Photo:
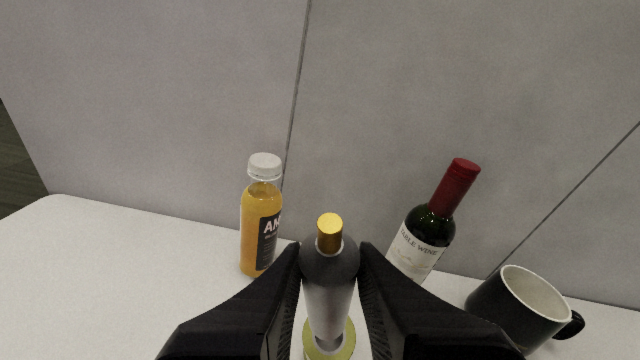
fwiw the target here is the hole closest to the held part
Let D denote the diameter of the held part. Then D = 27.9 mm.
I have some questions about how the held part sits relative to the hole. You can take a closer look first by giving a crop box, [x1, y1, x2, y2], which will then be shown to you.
[240, 220, 380, 360]
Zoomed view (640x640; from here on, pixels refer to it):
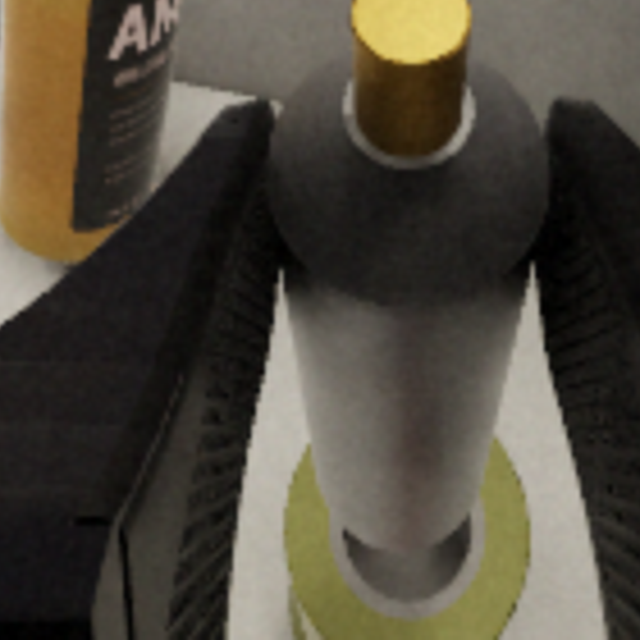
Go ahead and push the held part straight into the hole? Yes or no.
No. Shift the held part 3.5 mm to the right and 6.6 mm toward the top of the picture. Then guide it straight in.
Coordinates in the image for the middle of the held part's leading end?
[399, 451]
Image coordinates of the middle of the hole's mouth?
[407, 522]
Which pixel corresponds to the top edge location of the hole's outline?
[405, 449]
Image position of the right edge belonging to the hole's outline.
[471, 522]
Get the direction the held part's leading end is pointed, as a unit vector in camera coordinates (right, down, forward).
[0.01, 0.71, 0.70]
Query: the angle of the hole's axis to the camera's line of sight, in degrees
11.6°
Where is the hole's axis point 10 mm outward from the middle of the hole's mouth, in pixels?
[408, 511]
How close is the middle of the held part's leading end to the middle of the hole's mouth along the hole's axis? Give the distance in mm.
Can't tell exactly from nearly end-on: about 66 to 95 mm. A side view would help.
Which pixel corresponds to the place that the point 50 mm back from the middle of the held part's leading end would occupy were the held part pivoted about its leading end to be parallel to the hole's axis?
[406, 342]
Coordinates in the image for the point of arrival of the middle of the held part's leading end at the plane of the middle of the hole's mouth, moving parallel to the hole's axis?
[391, 558]
